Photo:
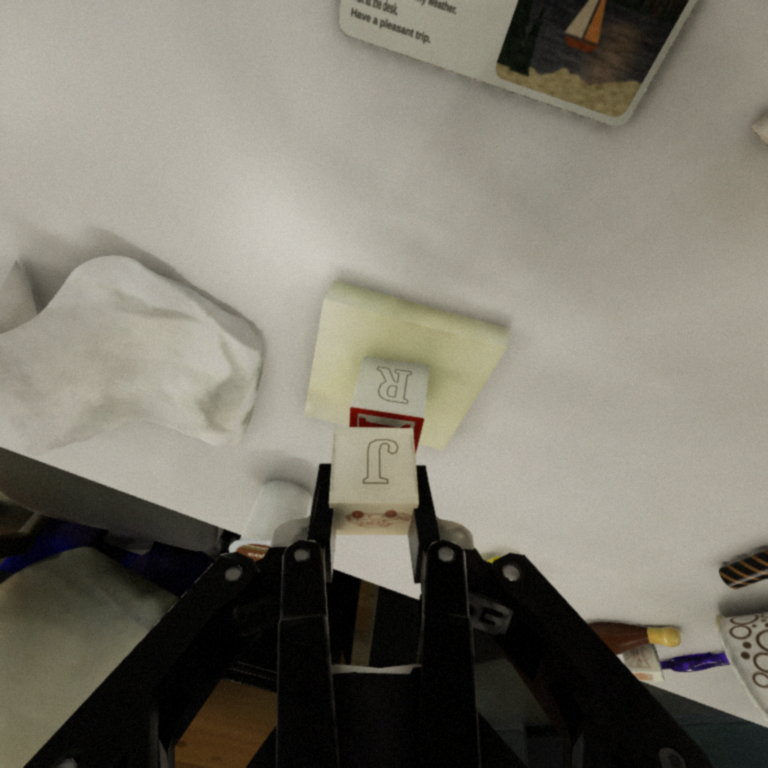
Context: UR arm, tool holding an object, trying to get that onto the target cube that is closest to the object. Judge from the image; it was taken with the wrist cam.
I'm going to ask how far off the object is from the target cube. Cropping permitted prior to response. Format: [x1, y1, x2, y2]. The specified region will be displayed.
[280, 350, 470, 540]
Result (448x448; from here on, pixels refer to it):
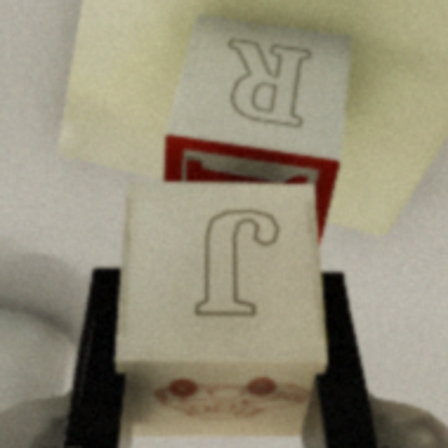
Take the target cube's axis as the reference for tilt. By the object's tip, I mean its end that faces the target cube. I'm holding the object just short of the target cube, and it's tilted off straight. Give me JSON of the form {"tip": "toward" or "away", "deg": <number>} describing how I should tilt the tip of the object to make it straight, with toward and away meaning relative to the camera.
{"tip": "away", "deg": 4.1}
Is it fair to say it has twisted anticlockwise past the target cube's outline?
Yes
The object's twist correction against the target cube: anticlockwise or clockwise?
The twist correction is clockwise.
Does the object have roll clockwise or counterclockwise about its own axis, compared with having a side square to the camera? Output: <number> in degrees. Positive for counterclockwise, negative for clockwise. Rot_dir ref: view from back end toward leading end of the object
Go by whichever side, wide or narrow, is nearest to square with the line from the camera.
-1.6
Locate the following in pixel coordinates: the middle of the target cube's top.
x=245, y=201
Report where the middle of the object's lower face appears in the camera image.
x=218, y=228
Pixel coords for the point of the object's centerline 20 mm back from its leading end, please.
x=218, y=337
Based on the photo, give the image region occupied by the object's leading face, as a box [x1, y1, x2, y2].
[127, 178, 314, 271]
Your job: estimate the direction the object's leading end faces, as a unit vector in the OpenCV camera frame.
[-0.02, -0.76, 0.64]
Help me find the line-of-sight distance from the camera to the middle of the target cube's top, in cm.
17.6 cm
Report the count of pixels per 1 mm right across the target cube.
5.7
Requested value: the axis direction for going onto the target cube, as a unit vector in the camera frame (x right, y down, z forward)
[0.13, -0.70, 0.70]
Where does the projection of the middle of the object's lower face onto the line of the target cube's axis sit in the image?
x=240, y=230
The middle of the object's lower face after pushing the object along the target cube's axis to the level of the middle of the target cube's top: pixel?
x=223, y=199
